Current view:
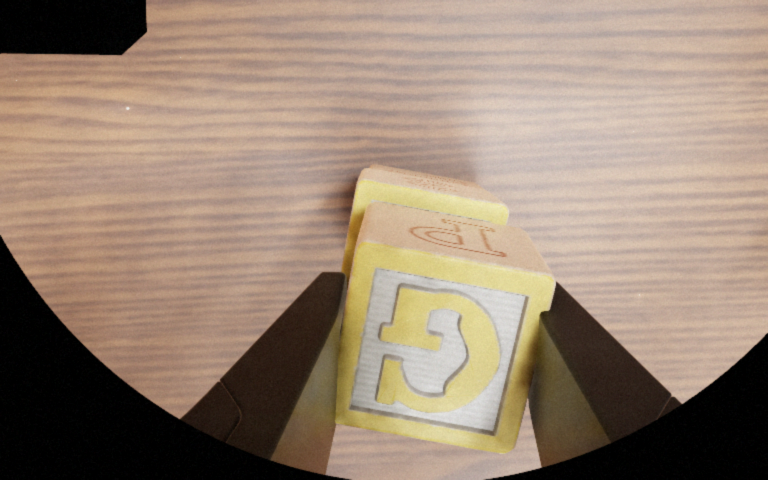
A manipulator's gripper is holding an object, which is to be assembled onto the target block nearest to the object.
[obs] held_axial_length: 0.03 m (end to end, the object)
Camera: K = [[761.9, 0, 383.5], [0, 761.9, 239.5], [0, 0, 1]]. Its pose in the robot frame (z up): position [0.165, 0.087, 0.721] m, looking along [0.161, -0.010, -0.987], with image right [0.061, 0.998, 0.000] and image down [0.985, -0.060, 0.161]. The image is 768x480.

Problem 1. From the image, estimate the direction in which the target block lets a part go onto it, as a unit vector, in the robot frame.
[0.00, 0.00, -1.00]
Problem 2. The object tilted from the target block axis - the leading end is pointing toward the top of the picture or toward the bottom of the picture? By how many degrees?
Up, 5 deg
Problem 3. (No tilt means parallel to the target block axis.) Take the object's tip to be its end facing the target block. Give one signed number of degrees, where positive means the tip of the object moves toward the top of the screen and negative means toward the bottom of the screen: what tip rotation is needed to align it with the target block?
-5
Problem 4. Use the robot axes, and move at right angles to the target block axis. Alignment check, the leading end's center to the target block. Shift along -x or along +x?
-x
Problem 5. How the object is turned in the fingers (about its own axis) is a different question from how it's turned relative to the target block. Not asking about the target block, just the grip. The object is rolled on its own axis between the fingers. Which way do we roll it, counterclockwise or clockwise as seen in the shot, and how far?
Counterclockwise, 9°
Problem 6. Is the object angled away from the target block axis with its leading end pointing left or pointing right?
Right
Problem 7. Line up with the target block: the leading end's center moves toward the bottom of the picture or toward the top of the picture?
Up
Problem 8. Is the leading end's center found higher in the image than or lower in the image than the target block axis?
Lower
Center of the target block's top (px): (419, 266)
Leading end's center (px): (432, 290)
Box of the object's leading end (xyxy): [340, 199, 528, 377]
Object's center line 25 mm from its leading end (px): (436, 339)
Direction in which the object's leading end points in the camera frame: [0.03, -0.24, 0.97]
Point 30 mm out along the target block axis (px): (428, 305)
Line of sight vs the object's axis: 18 deg
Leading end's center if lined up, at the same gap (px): (421, 272)
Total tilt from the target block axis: 5 deg
